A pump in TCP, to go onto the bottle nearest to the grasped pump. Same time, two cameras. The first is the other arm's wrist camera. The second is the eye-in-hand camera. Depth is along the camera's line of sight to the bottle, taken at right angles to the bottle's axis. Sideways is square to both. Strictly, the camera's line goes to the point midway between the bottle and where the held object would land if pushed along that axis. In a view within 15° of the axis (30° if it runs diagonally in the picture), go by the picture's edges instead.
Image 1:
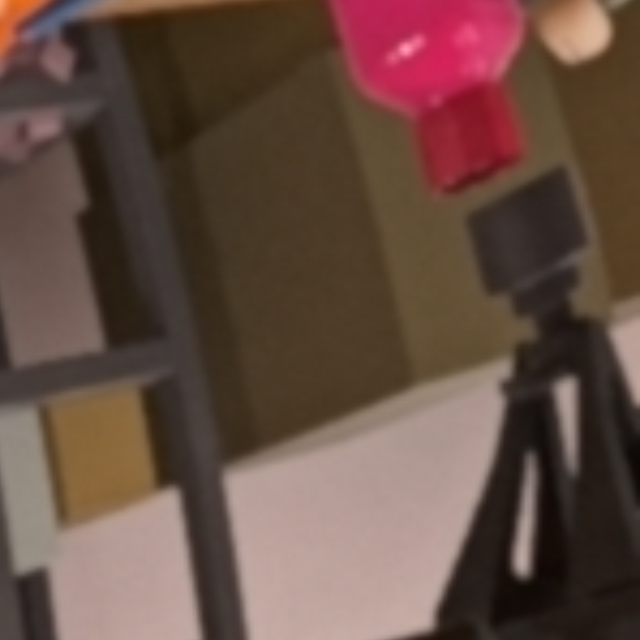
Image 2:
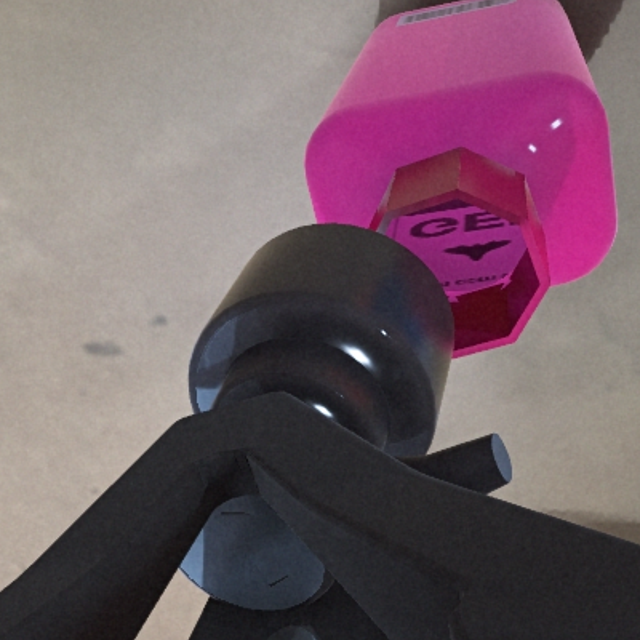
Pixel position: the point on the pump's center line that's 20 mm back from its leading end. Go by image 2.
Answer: [309, 400]
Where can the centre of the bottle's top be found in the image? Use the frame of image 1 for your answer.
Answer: [479, 176]
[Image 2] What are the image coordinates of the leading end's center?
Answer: [341, 325]
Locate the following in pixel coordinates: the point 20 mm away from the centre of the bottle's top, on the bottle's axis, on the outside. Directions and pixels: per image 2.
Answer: [446, 345]
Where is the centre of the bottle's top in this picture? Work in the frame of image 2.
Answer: [452, 279]
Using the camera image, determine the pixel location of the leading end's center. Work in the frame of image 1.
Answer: [516, 191]
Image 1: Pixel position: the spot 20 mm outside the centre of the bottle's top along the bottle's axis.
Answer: [499, 253]
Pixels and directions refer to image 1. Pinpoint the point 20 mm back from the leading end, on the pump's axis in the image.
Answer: [539, 266]
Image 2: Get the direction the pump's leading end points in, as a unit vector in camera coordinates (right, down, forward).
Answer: [0.25, -0.49, 0.84]
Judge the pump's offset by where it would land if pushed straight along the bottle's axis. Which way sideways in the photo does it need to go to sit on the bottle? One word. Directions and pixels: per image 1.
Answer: left
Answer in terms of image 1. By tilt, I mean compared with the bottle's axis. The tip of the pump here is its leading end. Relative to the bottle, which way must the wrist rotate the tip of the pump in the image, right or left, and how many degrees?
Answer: Right, 3 degrees
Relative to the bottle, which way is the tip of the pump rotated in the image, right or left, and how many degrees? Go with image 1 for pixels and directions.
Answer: Left, 3 degrees
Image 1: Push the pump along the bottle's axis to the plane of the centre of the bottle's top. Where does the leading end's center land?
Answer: [510, 170]
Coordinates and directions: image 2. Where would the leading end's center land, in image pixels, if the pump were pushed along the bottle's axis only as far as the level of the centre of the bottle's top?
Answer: [346, 308]
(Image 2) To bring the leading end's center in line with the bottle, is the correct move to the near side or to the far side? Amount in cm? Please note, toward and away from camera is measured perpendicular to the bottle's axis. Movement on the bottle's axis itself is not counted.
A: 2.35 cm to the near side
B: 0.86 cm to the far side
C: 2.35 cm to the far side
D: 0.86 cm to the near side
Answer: D
